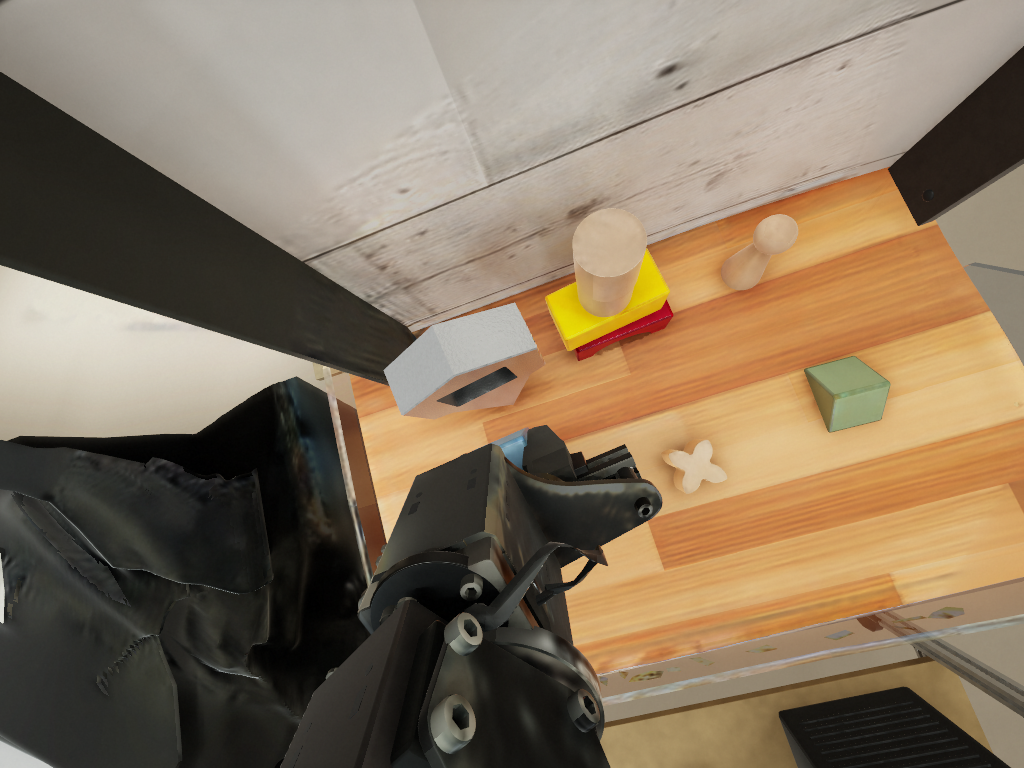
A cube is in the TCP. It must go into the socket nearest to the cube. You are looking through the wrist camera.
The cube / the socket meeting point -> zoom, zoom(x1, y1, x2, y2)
zoom(420, 310, 620, 510)
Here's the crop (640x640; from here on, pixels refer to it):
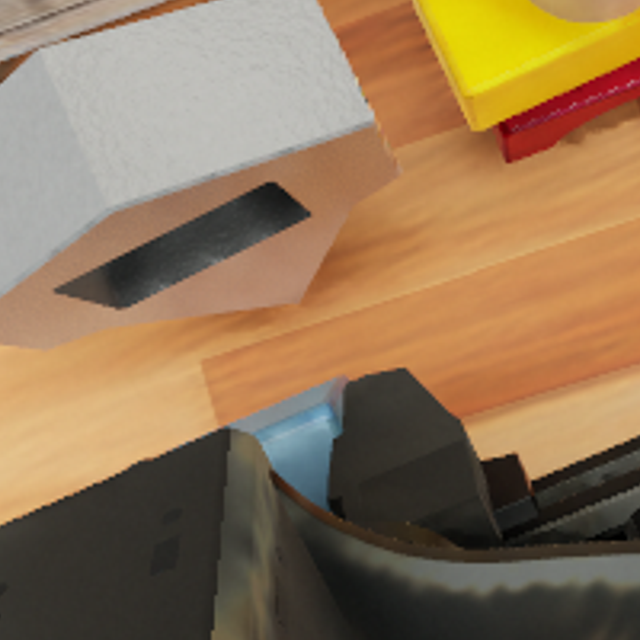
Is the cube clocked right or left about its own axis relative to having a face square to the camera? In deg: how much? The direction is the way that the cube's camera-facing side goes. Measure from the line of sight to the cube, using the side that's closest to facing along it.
Left, 12.6°
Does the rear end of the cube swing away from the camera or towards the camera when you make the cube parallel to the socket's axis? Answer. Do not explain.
Towards
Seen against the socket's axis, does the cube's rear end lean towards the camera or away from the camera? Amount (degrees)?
Away, 10.5°
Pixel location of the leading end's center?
(239,426)
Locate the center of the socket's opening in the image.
(190,250)
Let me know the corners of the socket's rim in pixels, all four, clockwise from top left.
(47,291), (273,179), (313,215), (122,310)
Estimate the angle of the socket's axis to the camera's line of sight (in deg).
77.4°
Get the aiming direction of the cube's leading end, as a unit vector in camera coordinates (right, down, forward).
[-0.41, -0.91, 0.01]
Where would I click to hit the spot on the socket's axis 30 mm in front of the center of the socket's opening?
(275,439)
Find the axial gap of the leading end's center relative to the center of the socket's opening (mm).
26.7 mm
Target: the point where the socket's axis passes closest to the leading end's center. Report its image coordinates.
(265,417)
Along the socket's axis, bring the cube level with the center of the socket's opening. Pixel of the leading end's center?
(162,255)
